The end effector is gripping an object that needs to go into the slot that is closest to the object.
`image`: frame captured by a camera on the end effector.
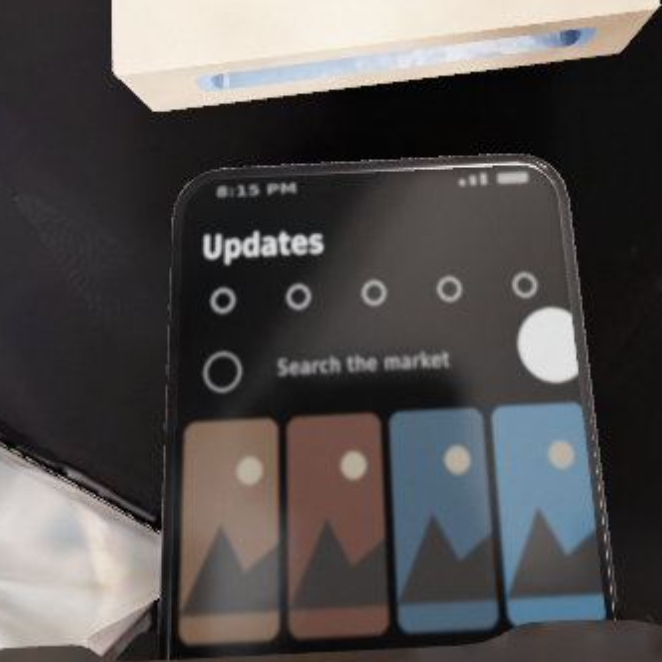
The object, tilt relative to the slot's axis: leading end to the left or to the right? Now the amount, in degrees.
5° right

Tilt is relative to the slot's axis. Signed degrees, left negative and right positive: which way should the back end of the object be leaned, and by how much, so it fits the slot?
+5°

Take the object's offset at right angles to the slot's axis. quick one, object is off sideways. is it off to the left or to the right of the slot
to the left

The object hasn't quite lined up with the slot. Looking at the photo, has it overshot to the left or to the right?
It has overshot to the left.

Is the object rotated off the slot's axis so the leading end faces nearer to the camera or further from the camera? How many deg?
1° nearer

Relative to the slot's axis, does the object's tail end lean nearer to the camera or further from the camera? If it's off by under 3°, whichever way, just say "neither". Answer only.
neither

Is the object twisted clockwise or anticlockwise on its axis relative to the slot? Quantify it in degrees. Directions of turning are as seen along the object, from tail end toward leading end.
1° anticlockwise

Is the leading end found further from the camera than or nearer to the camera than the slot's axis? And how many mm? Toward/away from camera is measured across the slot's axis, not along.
2 mm nearer

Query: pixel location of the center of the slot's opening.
[398, 60]

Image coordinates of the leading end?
[369, 162]

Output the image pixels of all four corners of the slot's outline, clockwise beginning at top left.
[207, 75], [585, 28], [573, 45], [217, 90]

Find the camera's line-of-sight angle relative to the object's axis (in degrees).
79

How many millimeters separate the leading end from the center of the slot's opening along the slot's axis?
21 mm

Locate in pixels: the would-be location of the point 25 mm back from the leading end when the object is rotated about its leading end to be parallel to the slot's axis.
[386, 293]

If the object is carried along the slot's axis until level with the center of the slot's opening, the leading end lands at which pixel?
[356, 62]

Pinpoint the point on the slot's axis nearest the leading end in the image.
[412, 158]
